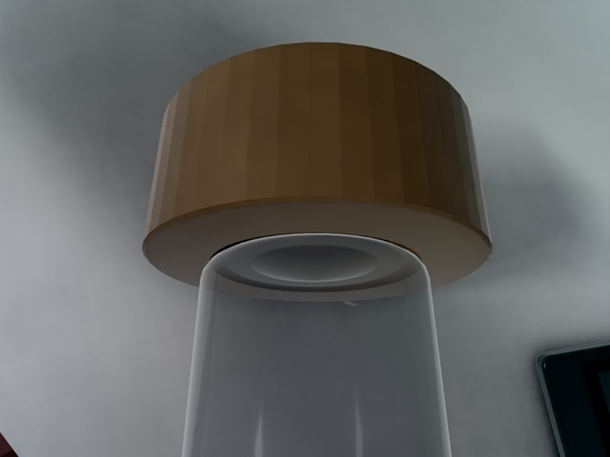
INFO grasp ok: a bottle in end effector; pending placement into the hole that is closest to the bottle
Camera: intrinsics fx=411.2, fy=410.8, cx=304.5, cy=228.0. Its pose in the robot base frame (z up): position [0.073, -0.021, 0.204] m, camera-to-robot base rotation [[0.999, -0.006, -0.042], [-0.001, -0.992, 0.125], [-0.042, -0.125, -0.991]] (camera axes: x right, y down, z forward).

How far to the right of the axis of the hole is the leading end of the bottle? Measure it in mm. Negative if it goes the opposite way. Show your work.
Leading end at (314, 266), hole at (315, 269)
Gap along the axis ≈ 1.3 mm
Pushed straight in, it lands at (314, 261)
Its miss has a component of 1.2 px to the left
Scale that way ≈ 3.39 px/mm
Offset = 1.2 / 3.39 = 0.4 mm
Answer: -0.4
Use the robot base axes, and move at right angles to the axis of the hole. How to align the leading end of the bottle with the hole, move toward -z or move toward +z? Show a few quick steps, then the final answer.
Move to the right ≈ 0.4 mm, along [1.00, 0.00, -0.02]
Move further from the camera ≈ 8.0 mm, along [-0.02, -0.25, -0.97]
z: 0.4 × -0.02 + 8.0 × -0.97 = -7.8 mm
Answer: -z
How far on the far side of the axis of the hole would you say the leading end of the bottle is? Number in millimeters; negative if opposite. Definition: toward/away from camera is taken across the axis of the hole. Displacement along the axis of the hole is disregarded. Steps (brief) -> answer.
Leading end at (314, 266), hole at (315, 269)
Gap along the axis ≈ 1.3 mm
Pushed straight in, it lands at (314, 261)
Its miss has a component of 7.7 px nearer to the camera
Scale that way ≈ 0.96 px/mm
Offset = 7.7 / 0.96 = 8.0 mm
Answer: -8.0
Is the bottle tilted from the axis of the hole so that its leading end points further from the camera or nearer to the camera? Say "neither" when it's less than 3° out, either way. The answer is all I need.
neither
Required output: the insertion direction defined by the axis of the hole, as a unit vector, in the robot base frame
[0.00, 0.97, -0.25]
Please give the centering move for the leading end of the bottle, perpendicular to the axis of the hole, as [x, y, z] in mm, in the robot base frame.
[0.2, -2.0, -7.8]
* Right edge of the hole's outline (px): (419, 269)
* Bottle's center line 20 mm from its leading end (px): (314, 338)
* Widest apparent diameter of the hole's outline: 212 px
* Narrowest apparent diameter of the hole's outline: 60 px
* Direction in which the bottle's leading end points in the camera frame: [0.00, -0.93, 0.37]
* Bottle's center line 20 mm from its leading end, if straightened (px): (314, 338)
